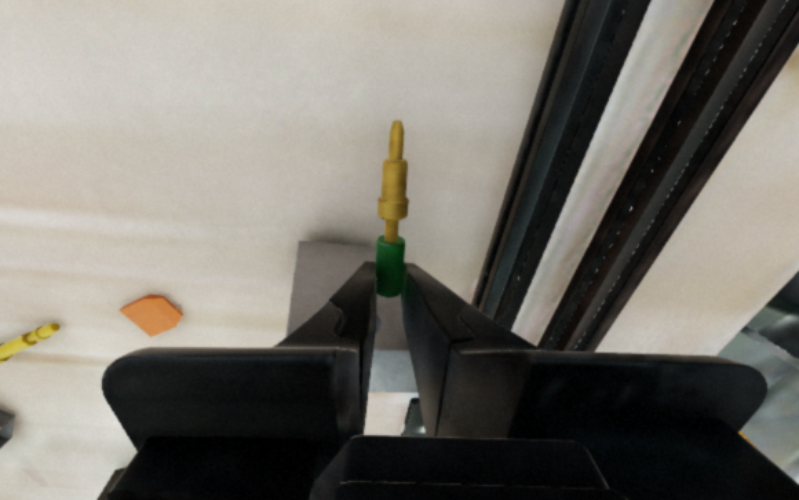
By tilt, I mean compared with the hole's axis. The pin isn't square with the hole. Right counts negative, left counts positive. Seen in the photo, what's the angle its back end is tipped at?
10.4°
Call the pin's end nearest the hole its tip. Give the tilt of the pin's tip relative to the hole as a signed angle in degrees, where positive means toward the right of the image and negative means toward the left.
+10.4°
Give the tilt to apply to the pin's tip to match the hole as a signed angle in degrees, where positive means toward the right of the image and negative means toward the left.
-10.4°
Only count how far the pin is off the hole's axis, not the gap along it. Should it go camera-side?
No.
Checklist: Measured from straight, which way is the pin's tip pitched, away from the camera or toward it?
The tip is pitched 4.8° toward the camera.
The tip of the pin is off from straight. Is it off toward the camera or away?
toward
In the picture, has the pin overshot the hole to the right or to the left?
It has overshot to the right.
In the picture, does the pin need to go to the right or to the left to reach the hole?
It needs to go to the left.
